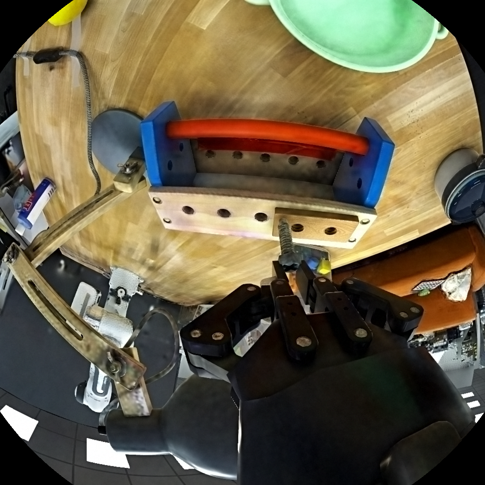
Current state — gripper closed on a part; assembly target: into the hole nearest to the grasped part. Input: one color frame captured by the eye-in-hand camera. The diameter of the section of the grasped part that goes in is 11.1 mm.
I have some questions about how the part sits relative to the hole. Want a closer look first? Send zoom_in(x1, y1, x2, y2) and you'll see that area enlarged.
zoom_in(230, 180, 330, 280)
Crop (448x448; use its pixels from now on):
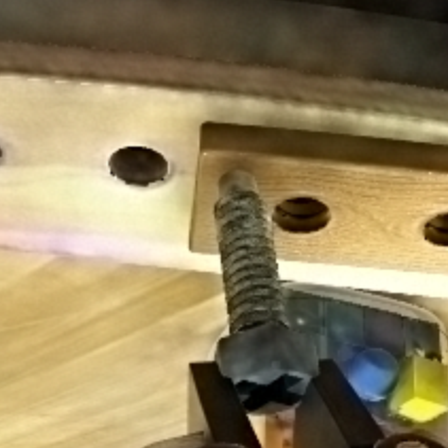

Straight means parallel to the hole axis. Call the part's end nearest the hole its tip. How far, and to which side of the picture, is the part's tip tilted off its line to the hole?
8.3° to the left

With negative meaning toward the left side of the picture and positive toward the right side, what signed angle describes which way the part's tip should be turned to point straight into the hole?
+8.3°

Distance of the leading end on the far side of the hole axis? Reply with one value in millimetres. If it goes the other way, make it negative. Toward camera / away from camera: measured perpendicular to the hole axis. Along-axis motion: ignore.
-17

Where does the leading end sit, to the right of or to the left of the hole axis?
left

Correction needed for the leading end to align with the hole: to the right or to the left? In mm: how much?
15 mm right
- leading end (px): (235, 181)
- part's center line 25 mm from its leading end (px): (250, 277)
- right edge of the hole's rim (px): (330, 216)
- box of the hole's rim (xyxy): [272, 198, 330, 233]
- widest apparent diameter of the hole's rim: 58 px
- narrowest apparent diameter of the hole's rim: 35 px
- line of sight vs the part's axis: 50.3°
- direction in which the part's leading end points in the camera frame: [0.00, -0.82, 0.57]
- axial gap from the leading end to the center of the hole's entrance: 3 mm
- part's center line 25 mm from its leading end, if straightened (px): (232, 280)
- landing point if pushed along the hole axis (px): (235, 169)
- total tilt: 8.5°
